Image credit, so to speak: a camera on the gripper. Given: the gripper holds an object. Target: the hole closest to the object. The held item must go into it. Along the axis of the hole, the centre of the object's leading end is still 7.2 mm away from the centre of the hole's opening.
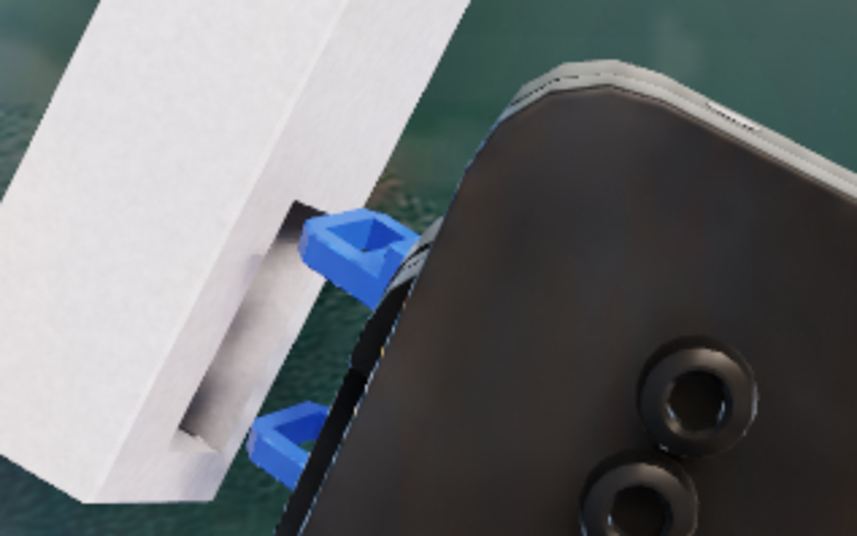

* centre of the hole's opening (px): (256,331)
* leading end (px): (301,328)
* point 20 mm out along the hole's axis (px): (397,412)
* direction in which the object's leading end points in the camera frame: [-0.79, -0.52, 0.32]
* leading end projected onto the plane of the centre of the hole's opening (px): (250,299)
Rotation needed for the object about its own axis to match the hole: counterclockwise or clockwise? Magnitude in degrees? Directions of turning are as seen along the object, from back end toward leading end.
24.5° clockwise
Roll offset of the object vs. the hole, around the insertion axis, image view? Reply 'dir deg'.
ccw 24.5
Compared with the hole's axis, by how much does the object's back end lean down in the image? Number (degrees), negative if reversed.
+3.9
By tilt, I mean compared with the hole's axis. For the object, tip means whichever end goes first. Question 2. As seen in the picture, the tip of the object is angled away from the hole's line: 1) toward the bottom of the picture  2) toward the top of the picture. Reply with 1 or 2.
2
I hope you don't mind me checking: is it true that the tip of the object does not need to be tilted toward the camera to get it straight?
No
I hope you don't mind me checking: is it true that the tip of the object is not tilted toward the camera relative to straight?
Yes
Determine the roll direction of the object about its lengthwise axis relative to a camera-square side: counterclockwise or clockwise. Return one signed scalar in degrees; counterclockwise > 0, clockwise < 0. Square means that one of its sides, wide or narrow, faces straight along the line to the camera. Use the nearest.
+32.8
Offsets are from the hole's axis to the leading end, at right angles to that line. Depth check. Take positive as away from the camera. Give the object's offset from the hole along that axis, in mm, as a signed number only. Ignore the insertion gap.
-6.3
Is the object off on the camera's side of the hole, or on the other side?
the camera's side
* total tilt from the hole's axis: 11.4°
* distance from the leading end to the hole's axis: 7.0 mm
